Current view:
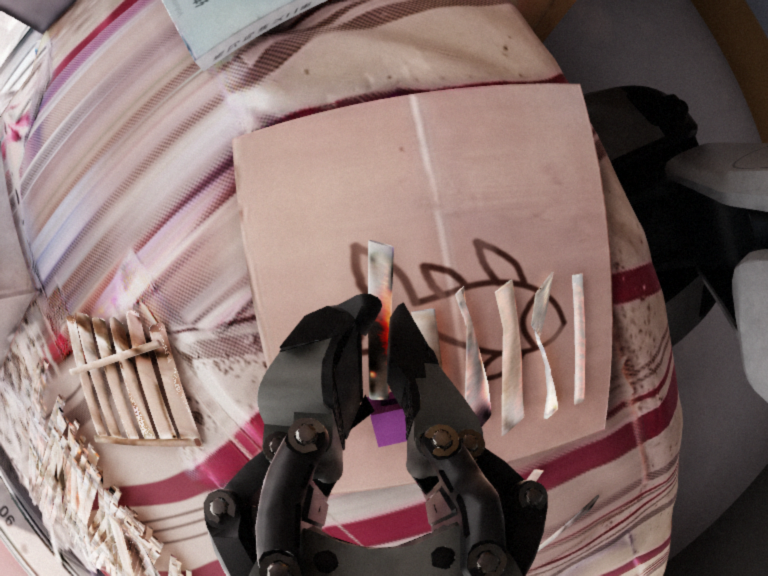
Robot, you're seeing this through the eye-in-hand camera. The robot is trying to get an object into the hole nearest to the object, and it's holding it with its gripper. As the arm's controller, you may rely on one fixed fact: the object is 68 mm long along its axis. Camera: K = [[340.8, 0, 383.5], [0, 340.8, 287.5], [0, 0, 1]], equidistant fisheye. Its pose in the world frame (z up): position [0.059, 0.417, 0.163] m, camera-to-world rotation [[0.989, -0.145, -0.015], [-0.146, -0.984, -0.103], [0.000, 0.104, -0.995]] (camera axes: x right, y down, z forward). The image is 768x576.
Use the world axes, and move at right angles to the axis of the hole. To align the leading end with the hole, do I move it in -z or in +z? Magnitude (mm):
1.1 mm +z
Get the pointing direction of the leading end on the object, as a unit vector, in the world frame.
[-0.16, -0.95, -0.28]
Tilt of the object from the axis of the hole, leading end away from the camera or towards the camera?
towards
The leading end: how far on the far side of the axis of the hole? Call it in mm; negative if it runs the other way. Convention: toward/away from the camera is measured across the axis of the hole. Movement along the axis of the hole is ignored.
1.6
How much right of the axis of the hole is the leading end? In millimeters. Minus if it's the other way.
-4.1
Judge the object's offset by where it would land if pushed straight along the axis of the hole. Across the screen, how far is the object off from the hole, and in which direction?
4.1 mm to the left
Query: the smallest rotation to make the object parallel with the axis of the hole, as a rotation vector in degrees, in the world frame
[5, -4, 9]
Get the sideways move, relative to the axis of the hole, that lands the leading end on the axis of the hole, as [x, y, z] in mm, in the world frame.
[4.2, -0.4, 1.1]
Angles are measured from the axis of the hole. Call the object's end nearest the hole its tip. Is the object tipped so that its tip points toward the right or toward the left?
Its tip points toward the left.
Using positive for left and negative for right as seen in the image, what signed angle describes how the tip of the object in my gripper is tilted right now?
10°
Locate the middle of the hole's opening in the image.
(389, 402)
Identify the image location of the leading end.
(379, 398)
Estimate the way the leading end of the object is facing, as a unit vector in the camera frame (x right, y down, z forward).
[-0.02, 0.92, 0.38]
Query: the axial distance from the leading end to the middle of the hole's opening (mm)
1.8
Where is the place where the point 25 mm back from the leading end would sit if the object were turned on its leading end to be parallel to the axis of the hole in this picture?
(369, 353)
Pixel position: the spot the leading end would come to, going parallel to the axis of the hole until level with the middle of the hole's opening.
(379, 401)
